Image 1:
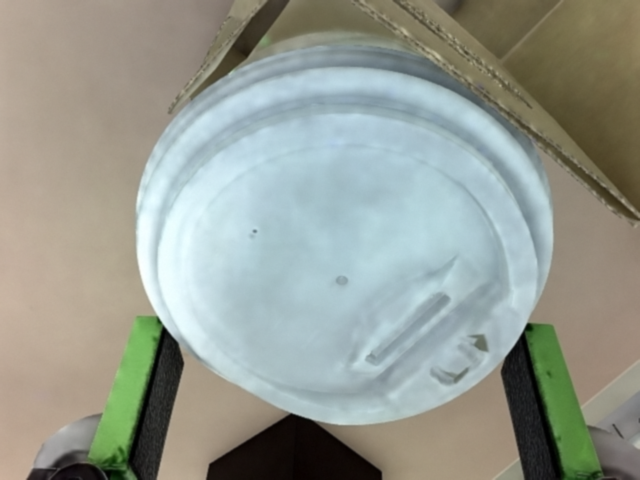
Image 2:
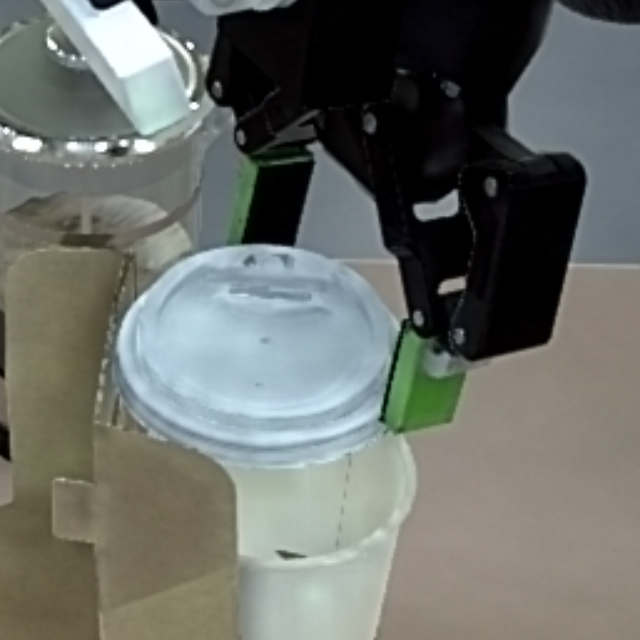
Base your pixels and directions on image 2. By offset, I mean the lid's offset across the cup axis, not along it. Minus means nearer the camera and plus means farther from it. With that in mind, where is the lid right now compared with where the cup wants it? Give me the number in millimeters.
-4.4 mm

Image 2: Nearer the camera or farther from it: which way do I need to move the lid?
Farther from it.

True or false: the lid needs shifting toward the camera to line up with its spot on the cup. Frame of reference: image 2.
False

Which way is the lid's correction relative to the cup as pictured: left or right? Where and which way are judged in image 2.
Right

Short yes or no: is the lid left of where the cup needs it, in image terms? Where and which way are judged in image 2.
Yes

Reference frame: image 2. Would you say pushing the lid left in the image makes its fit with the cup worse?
Yes
